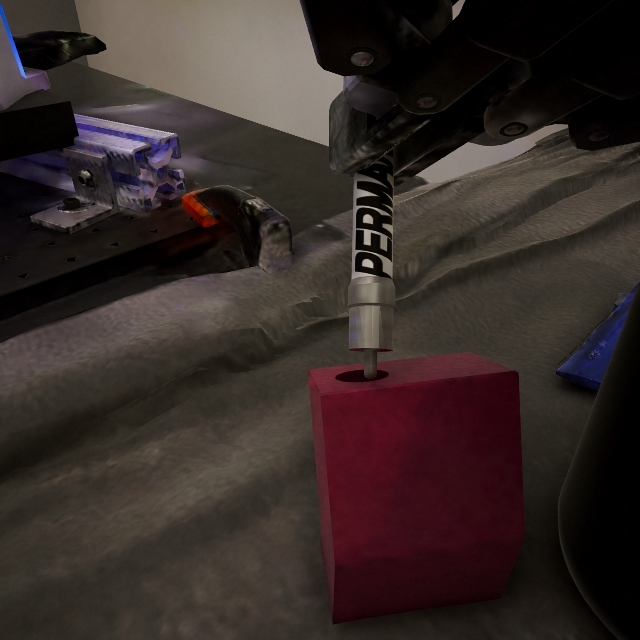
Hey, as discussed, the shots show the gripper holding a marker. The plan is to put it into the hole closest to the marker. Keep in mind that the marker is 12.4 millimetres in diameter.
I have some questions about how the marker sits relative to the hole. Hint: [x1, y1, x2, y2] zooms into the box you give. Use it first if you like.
[260, 210, 460, 410]
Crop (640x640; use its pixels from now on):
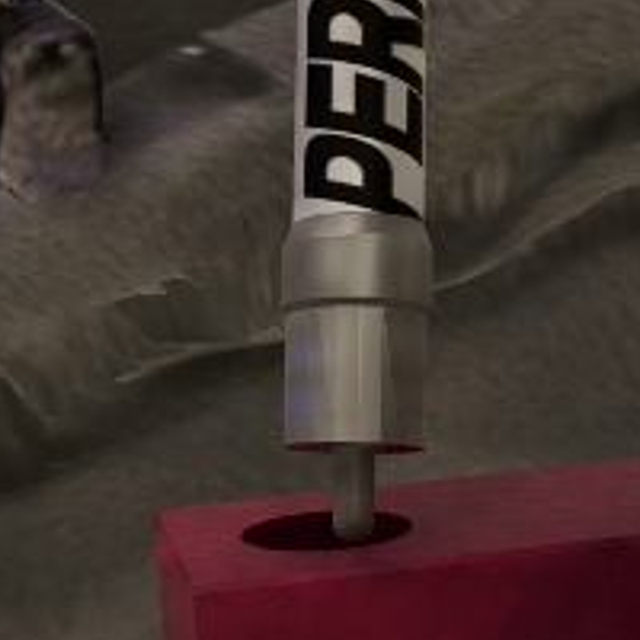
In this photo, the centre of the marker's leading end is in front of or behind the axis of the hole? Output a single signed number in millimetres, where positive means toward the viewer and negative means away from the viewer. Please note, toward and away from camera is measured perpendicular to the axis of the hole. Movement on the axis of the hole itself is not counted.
+4.9
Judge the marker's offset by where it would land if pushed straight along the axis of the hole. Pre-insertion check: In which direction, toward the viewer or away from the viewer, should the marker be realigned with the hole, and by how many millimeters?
Away from the viewer, 4.9 mm
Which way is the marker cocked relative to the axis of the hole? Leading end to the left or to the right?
left
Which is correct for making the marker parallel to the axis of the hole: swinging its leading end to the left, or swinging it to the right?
right
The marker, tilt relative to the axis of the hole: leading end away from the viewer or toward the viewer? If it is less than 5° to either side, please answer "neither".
toward
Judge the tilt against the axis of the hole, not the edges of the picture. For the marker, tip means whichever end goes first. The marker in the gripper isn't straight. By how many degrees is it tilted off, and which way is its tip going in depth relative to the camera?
16°, tip toward the camera
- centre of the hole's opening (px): [326, 530]
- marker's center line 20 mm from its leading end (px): [356, 298]
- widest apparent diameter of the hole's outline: 172 px
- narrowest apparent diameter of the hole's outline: 40 px
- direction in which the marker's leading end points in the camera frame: [-0.03, 0.99, -0.14]
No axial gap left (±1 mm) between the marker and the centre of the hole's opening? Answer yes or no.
yes
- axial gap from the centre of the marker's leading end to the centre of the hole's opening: 0.0 mm
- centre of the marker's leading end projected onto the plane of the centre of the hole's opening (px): [353, 542]
